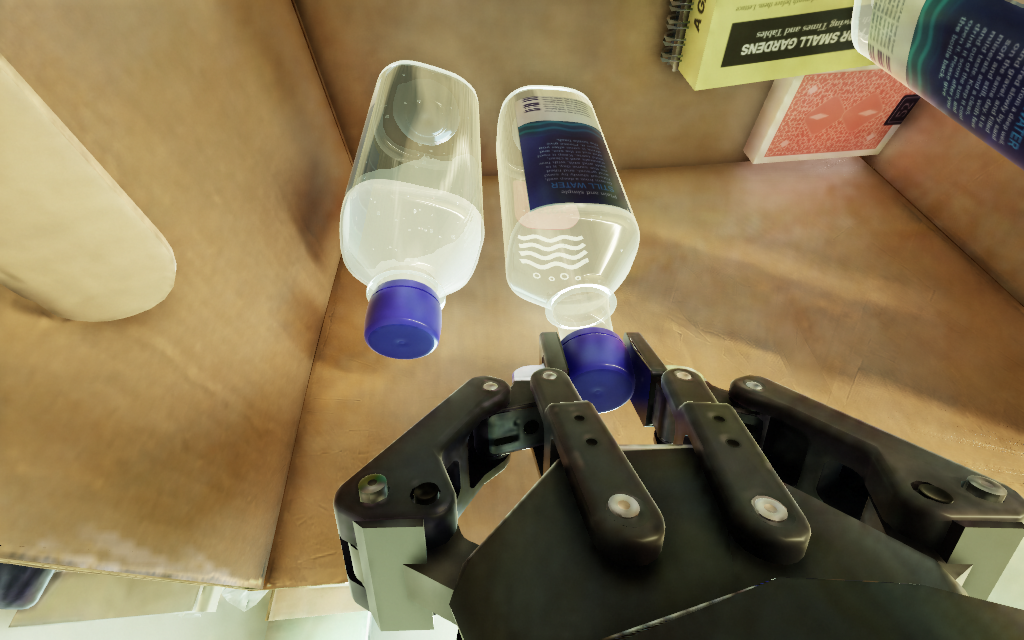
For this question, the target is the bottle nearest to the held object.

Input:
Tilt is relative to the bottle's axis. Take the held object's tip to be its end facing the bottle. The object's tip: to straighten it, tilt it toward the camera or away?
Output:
Toward, by 14°.
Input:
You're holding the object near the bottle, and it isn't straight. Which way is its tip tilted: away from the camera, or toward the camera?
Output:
away
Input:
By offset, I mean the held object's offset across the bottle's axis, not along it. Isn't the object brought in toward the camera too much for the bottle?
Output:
Yes
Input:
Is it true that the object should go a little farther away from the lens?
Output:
Yes
